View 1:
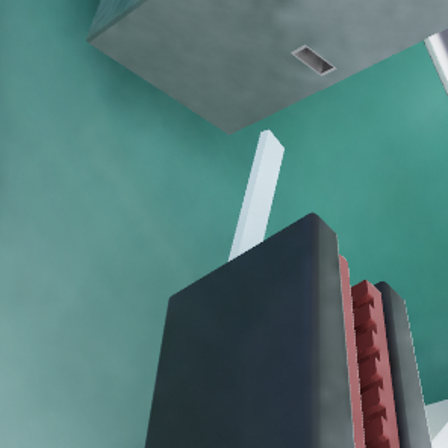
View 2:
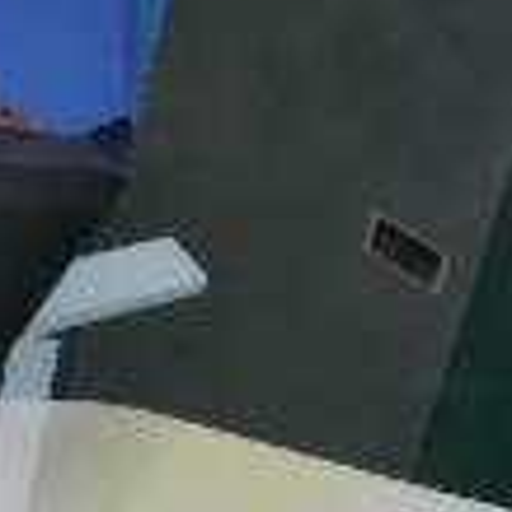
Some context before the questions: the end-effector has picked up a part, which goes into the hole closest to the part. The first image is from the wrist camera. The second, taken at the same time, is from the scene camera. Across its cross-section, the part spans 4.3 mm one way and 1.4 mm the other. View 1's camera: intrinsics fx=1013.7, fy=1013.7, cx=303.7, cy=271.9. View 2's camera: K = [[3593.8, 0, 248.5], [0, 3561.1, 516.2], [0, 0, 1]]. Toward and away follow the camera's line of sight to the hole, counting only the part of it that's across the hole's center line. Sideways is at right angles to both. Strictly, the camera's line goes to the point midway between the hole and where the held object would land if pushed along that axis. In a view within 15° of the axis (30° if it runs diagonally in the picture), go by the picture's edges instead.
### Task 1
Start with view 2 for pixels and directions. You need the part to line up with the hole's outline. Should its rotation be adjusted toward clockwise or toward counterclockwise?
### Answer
It should be adjusted toward counterclockwise.
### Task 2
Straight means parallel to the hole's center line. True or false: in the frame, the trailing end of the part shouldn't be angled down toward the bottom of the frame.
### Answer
False
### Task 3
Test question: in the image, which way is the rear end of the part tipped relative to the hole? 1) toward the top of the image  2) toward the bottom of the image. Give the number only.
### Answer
1
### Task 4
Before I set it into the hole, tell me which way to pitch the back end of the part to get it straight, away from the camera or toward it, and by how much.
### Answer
Away from the camera by 5.6°
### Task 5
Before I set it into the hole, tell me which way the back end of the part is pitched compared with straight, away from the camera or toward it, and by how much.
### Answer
Toward the camera by 5.6°
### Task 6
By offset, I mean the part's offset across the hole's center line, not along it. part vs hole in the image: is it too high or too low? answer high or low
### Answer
high
